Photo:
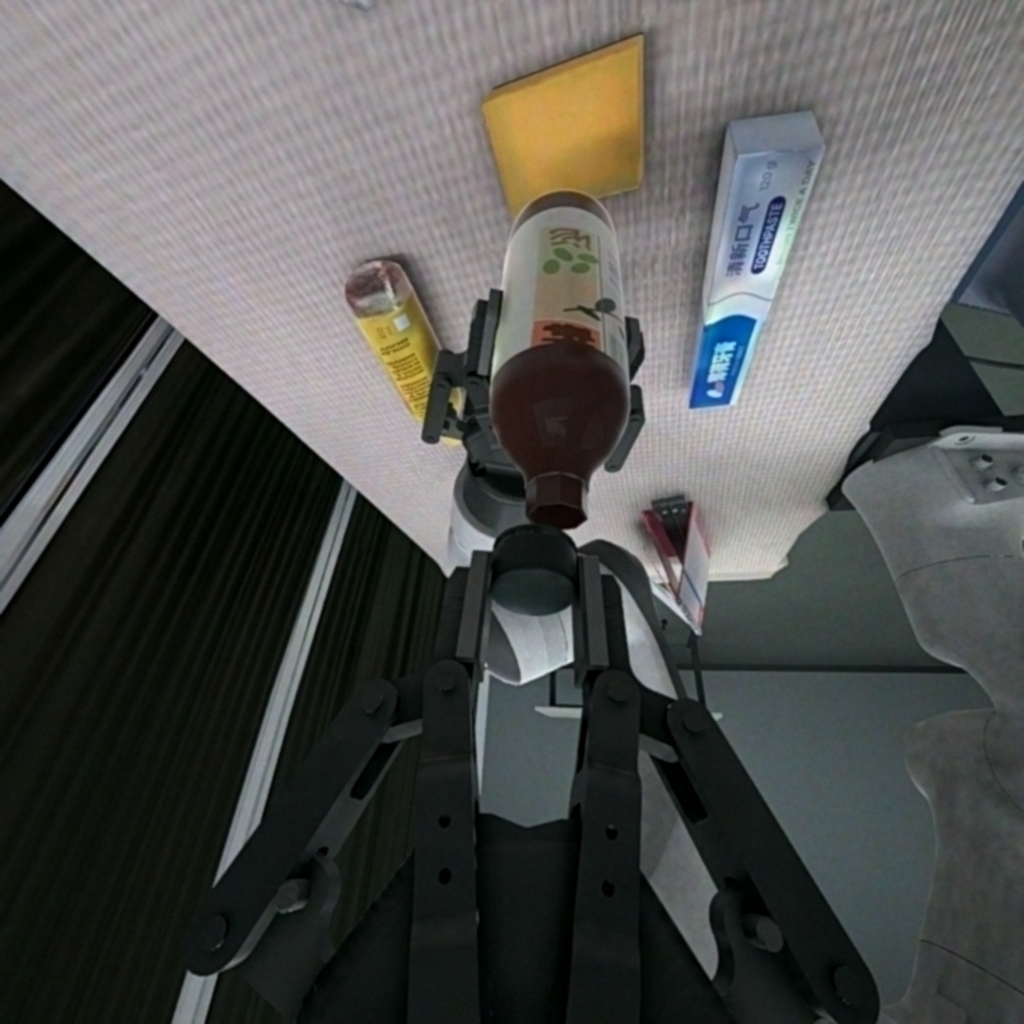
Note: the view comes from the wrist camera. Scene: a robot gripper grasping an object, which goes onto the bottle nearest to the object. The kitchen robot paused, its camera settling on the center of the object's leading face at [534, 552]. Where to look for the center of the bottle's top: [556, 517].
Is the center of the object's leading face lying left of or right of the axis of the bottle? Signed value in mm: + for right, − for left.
-7.8
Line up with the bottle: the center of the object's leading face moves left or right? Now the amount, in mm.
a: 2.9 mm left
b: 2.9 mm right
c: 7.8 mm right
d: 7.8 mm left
c
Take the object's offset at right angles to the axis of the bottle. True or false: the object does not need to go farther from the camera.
False
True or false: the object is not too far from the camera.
True
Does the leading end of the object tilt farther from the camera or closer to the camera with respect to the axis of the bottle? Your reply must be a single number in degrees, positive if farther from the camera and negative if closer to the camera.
+15
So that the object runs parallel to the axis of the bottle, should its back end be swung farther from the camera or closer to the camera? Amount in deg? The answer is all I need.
15° farther
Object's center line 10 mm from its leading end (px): [533, 575]
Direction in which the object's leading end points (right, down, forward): [0.07, -0.72, 0.69]
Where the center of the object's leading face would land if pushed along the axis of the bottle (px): [536, 509]
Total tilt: 15°
